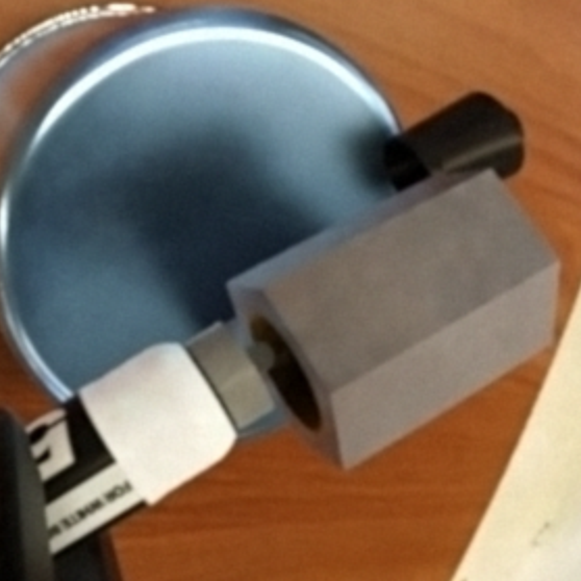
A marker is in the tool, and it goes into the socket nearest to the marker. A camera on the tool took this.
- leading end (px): (272, 349)
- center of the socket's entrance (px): (284, 373)
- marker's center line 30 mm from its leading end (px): (73, 473)
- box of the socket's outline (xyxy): [249, 313, 321, 432]
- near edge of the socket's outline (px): (301, 365)
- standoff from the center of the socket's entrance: 1.0 mm
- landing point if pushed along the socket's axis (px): (278, 345)
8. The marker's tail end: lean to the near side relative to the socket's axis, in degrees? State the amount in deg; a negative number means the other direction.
-6
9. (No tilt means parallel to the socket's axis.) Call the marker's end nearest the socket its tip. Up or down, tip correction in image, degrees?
Down 3°
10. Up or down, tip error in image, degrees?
Up 3°
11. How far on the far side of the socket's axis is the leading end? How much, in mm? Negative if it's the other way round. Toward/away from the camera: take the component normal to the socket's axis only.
-4.4
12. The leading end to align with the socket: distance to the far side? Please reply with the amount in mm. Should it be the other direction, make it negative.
4.4
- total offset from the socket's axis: 5.6 mm
